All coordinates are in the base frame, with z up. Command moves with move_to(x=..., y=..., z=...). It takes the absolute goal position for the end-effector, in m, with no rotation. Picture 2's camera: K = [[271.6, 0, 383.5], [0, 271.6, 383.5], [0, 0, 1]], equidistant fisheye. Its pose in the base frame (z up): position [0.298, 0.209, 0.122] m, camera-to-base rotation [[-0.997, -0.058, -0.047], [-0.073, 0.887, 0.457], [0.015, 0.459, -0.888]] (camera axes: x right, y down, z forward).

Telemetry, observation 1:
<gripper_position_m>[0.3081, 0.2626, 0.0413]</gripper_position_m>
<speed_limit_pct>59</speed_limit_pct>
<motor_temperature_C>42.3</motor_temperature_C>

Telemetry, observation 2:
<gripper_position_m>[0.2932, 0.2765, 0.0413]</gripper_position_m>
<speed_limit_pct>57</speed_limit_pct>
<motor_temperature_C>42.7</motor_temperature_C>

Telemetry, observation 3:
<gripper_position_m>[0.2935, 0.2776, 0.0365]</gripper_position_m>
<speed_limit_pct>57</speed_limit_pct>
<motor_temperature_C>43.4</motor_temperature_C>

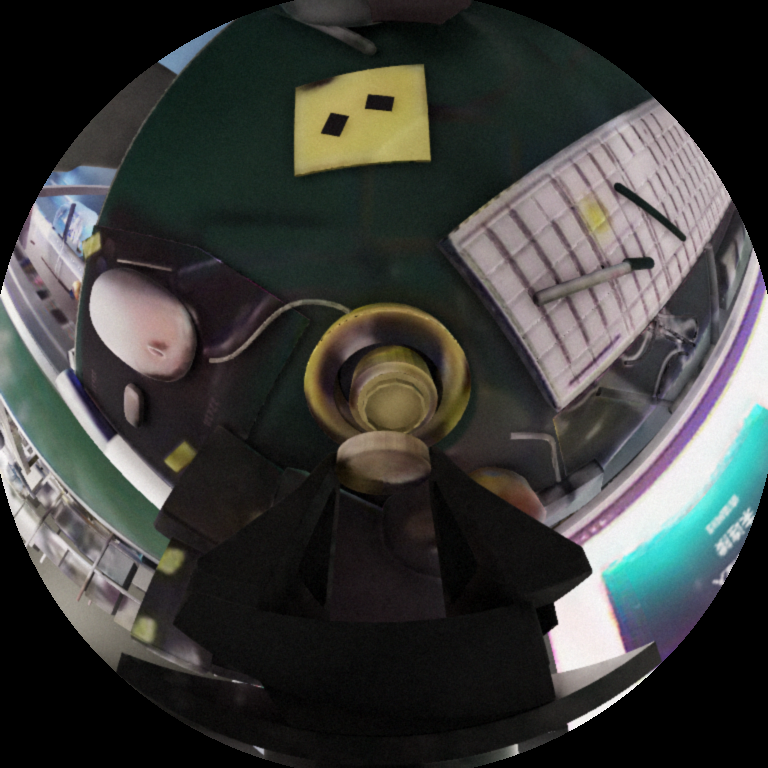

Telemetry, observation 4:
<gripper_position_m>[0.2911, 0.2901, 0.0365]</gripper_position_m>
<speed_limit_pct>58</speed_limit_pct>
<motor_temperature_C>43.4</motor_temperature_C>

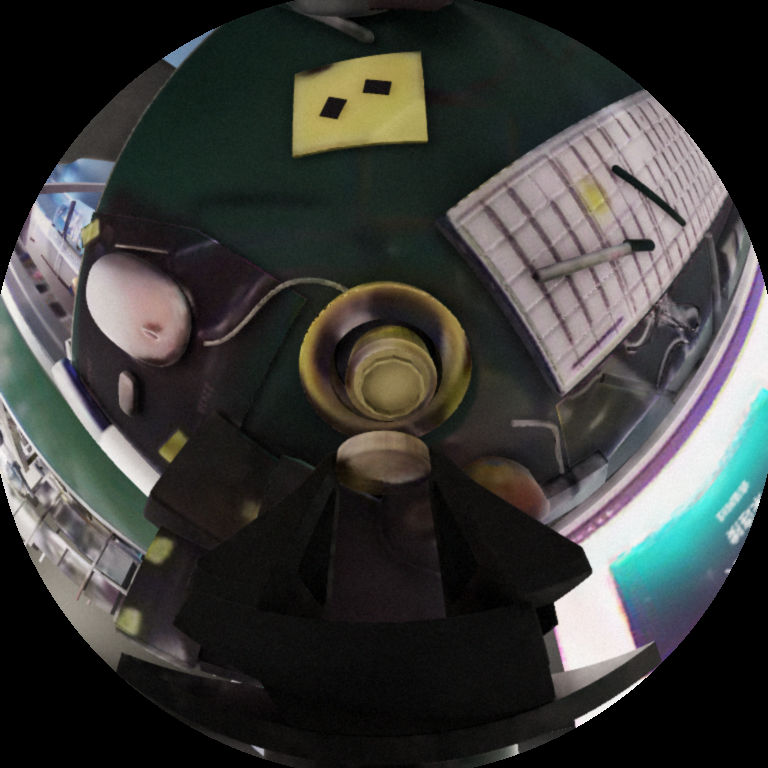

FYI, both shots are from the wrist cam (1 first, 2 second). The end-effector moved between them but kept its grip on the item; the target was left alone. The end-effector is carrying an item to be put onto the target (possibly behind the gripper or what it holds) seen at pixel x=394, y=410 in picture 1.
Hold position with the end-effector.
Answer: move_to(x=0.2911, y=0.2901, z=0.0365)
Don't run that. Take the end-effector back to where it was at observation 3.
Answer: move_to(x=0.2935, y=0.2776, z=0.0365)
